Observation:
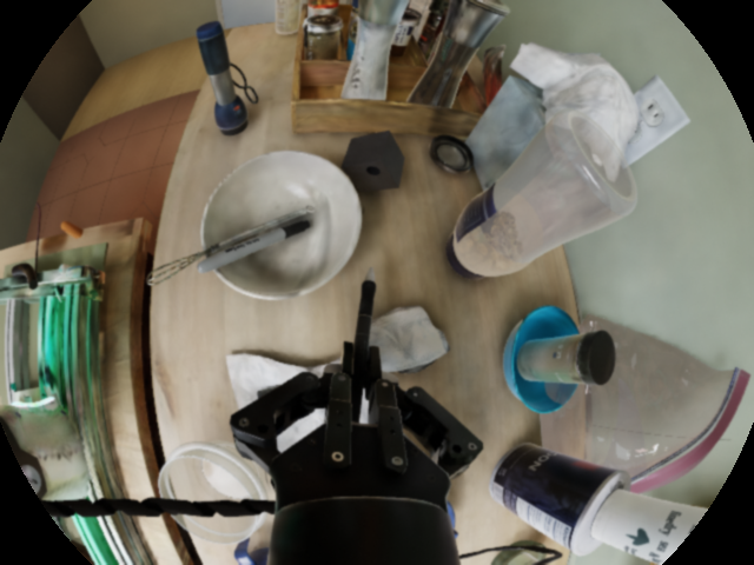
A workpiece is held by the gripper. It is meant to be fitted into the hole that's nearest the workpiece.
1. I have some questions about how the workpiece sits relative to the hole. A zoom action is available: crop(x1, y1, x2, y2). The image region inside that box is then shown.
crop(260, 110, 500, 350)
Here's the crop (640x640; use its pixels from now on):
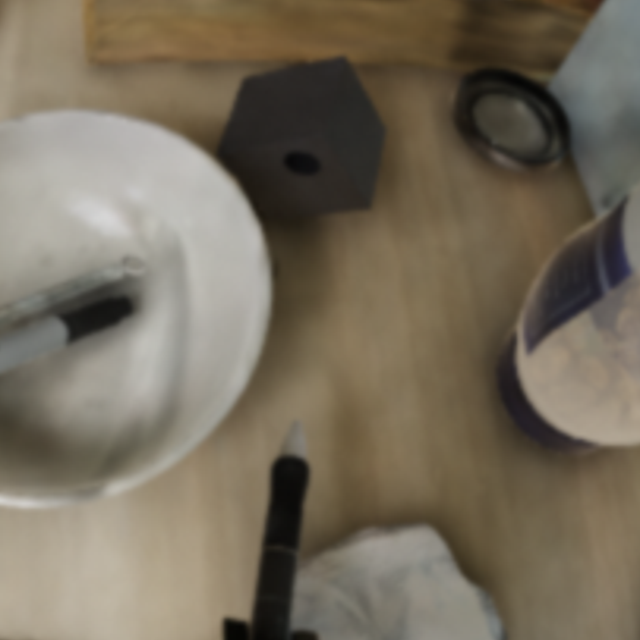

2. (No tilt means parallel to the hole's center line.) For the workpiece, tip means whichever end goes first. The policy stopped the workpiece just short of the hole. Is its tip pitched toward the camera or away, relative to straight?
Its tip is pitched away from the camera.

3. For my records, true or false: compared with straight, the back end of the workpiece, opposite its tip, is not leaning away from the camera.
True

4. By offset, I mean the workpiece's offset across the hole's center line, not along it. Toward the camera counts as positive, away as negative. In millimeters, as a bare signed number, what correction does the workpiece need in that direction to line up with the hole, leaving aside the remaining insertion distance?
4.6

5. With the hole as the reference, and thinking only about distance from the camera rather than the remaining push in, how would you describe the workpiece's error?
Further from the camera than the target

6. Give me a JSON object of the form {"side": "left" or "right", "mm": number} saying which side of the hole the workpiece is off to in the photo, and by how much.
{"side": "right", "mm": 18.4}

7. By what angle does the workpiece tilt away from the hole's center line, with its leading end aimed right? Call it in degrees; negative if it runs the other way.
-3

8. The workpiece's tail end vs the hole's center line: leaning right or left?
right

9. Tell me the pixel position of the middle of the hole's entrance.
[302, 163]

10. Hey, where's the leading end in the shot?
[297, 421]

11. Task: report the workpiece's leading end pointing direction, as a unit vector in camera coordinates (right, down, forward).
[0.11, -0.87, 0.47]

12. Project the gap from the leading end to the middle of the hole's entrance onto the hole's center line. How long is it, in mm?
96.5 mm

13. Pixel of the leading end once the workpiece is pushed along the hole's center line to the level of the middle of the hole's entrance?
[349, 182]
